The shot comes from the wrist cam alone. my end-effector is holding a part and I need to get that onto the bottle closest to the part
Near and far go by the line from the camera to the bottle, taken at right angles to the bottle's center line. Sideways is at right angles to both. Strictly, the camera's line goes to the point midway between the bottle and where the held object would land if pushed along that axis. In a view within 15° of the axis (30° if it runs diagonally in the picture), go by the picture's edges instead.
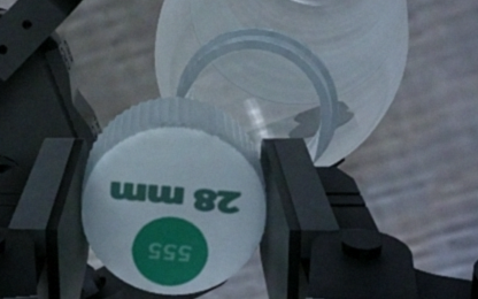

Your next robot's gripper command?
Tilt the part's tail end 11 deg left and 5 deg away from the camera, pivoting on its leading end. Shift the part 8 mm right and 9 mm towards the camera. Then slide it straight on.
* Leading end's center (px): (173, 180)
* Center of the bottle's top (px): (244, 136)
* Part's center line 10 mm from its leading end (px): (173, 203)
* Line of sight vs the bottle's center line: 22 deg
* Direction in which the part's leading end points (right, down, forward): [0.03, -0.26, 0.96]
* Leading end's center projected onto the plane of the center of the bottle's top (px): (186, 156)
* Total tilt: 12 deg
